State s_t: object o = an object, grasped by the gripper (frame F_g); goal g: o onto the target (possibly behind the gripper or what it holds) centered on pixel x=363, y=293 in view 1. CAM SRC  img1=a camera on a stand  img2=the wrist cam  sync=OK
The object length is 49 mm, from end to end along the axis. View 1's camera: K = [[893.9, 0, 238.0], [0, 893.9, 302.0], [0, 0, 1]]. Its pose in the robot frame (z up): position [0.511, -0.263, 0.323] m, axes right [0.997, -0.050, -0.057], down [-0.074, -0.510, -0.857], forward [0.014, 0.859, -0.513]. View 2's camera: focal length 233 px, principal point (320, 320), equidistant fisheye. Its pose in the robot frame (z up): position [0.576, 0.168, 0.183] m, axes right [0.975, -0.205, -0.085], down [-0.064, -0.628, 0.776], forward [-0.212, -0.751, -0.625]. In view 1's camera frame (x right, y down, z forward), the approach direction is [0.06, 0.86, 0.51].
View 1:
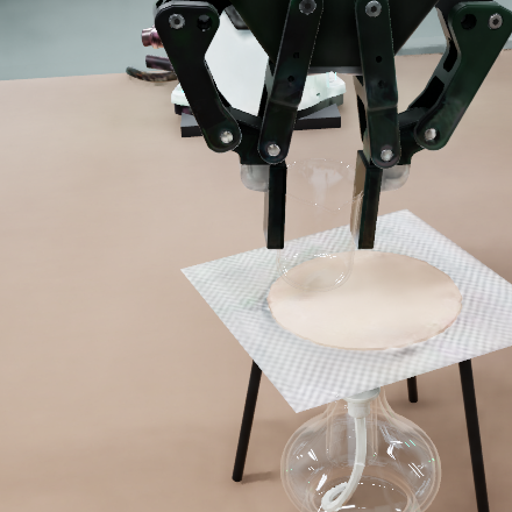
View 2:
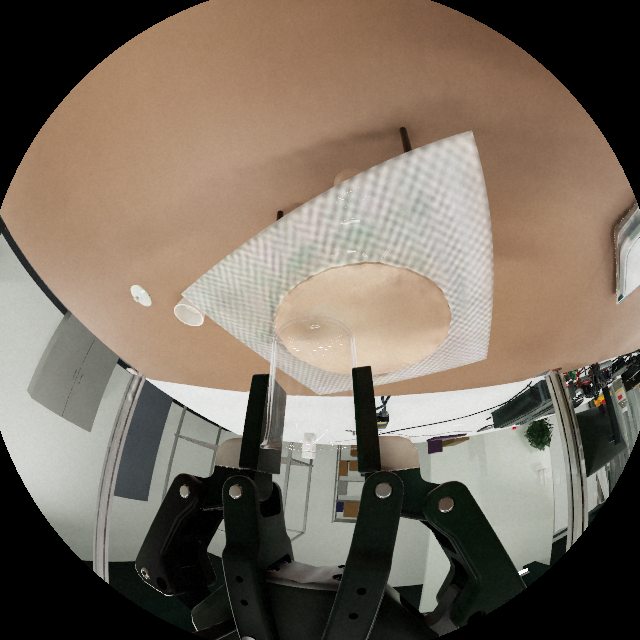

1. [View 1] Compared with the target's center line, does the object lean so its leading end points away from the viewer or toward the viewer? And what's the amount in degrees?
away, 7°

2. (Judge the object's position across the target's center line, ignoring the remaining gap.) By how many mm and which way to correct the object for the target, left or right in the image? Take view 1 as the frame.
22 mm right

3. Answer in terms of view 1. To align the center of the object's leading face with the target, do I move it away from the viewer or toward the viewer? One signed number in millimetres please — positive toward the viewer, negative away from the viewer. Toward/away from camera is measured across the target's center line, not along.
10

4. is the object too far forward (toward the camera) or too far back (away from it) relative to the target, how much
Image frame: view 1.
too far back, 10 mm

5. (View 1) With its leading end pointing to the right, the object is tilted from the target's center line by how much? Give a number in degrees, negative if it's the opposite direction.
-5

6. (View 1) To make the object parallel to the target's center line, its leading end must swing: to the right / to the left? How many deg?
right, 5°
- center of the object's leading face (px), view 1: (313, 274)
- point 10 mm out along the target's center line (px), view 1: (364, 273)
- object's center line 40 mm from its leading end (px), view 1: (320, 198)
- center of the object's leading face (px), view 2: (313, 331)
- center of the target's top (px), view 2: (363, 337)
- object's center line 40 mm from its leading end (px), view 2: (313, 425)
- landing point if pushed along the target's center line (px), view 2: (314, 323)
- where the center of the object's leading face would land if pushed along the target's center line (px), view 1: (313, 282)

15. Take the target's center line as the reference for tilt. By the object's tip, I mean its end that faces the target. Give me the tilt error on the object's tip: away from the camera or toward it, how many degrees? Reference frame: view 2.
Toward the camera, 7°

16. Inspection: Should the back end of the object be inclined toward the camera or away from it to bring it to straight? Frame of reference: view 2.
The back end should be inclined 7° toward the camera.

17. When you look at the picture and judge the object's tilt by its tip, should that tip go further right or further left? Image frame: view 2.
The tip should go further right.

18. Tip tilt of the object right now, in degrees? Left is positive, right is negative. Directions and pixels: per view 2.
+5°
